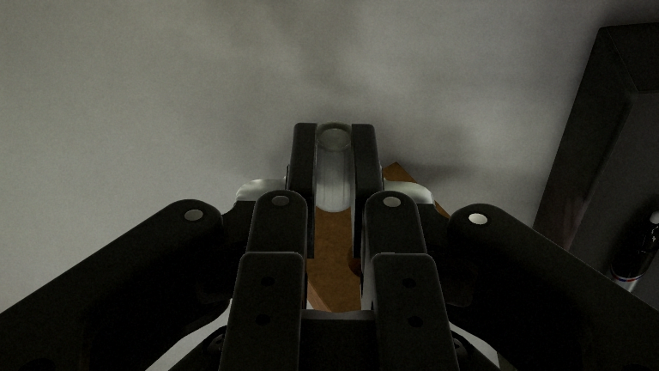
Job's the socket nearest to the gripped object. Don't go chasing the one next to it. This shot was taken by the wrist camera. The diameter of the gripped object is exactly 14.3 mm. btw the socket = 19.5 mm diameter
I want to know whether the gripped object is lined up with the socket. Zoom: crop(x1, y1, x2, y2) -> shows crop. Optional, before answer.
crop(230, 80, 440, 290)
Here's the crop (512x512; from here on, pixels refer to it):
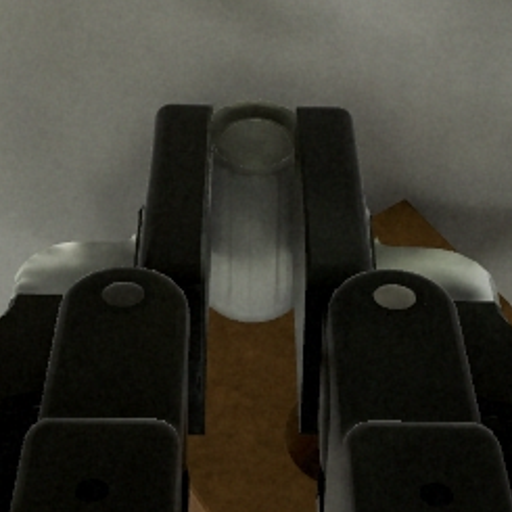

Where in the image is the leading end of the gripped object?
(252, 282)

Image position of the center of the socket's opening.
(349, 431)

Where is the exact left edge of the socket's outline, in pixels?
(285, 439)

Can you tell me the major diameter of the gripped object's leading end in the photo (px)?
105 px

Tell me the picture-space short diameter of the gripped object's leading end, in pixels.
81 px

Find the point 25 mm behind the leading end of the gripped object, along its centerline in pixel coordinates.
(254, 152)

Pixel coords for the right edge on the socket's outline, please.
(413, 423)

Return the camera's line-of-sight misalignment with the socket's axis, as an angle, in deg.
32.5°

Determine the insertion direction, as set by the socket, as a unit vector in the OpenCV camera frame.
[0.11, 0.64, 0.76]

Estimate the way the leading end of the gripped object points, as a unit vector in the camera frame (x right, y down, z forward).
[-0.01, 0.65, 0.76]

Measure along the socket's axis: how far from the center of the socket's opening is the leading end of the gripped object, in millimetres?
31 mm

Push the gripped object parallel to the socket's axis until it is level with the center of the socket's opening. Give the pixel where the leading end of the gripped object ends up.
(273, 409)

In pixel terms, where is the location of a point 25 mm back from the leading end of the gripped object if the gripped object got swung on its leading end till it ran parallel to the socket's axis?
(231, 155)

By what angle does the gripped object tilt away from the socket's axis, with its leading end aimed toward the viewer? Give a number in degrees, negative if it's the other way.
0.2

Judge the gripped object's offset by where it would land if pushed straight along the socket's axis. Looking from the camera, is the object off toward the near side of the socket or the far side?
Far side

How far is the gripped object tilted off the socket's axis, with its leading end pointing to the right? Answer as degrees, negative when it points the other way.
-6.5

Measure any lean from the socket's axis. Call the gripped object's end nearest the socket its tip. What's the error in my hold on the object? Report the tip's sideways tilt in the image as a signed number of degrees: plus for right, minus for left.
-6.5°
